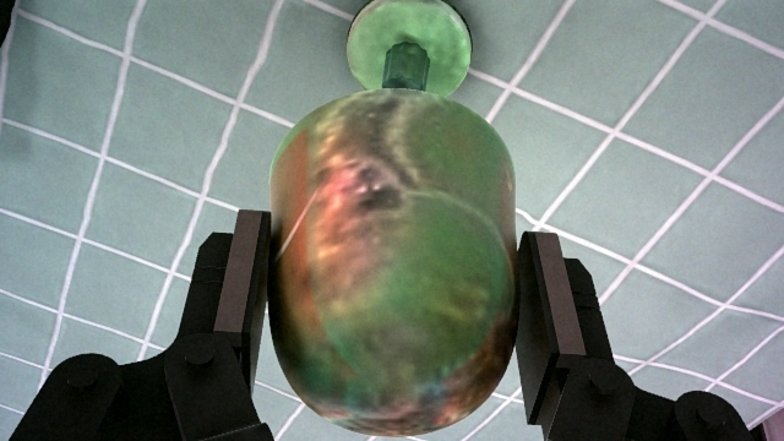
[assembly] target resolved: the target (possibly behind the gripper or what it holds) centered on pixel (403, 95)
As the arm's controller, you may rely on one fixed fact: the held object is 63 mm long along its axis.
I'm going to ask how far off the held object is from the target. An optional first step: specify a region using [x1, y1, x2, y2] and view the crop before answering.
[250, 10, 590, 350]
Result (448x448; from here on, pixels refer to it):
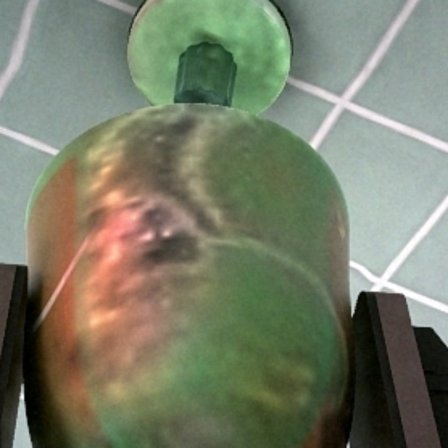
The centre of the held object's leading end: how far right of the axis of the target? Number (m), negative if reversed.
0.001
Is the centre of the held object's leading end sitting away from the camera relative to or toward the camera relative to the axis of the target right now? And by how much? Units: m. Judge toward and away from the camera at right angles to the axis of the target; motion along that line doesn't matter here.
Toward, 0.004 m
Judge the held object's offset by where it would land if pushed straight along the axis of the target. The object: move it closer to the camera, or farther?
Farther
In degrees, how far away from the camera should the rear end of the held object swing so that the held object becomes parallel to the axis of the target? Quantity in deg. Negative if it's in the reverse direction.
-1
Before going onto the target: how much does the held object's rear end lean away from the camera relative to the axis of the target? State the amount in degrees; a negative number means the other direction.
1
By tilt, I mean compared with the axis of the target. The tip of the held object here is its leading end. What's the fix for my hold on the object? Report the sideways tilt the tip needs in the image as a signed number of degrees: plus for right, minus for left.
5°
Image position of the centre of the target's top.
(201, 112)
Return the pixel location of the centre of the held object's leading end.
(187, 233)
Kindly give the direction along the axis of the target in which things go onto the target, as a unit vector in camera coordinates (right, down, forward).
[0.09, -0.66, 0.75]
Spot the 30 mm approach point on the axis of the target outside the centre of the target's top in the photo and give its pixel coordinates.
(190, 194)
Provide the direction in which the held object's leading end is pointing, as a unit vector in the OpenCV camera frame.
[0.00, -0.68, 0.73]
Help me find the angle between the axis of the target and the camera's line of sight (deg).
33 degrees
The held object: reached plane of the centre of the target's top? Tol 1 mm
No
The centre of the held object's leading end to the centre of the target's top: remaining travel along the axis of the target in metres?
0.047 m
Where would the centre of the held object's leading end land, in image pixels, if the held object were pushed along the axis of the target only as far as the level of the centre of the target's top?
(205, 99)
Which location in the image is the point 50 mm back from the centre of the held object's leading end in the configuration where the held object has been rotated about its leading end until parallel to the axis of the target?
(159, 437)
